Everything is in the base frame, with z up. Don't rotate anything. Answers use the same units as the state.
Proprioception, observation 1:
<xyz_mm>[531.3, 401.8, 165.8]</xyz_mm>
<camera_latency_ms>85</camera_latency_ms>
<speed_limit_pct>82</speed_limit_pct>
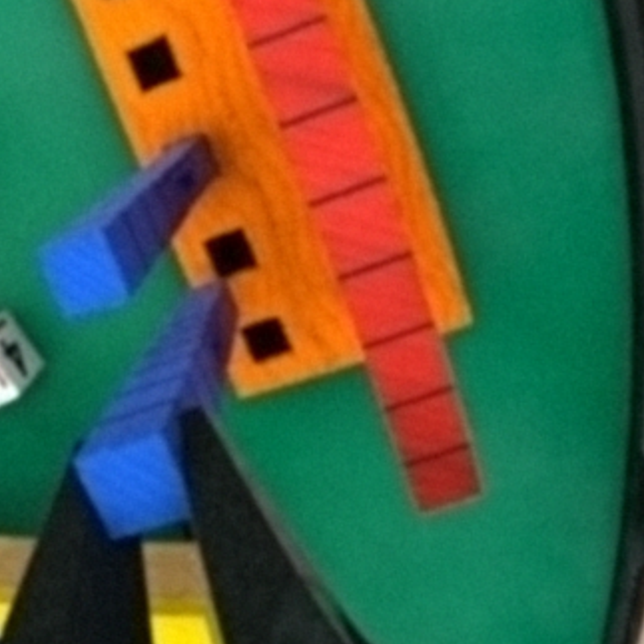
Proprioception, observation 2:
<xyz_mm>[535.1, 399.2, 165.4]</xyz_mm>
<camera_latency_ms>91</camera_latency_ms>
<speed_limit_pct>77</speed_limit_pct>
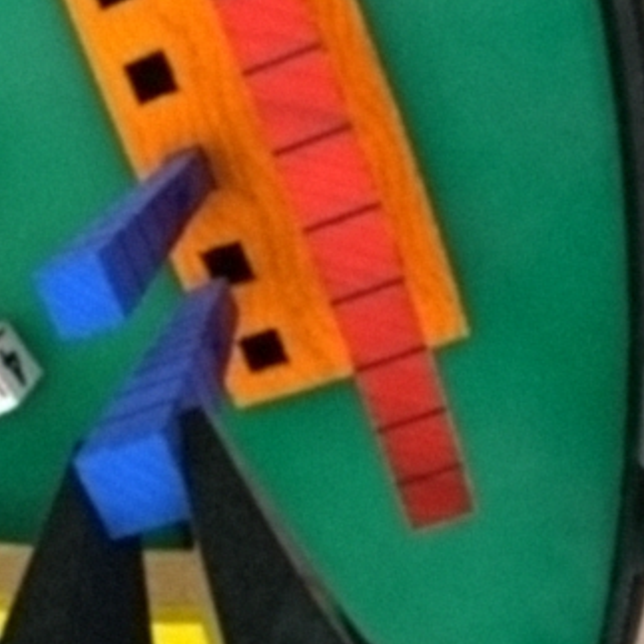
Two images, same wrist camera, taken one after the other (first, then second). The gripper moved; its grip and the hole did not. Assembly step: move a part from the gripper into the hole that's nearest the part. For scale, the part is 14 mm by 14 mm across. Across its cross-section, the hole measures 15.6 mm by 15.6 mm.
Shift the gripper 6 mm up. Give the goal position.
[535.1, 399.2, 171.4]
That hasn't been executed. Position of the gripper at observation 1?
[531.3, 401.8, 165.8]
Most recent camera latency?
91 ms
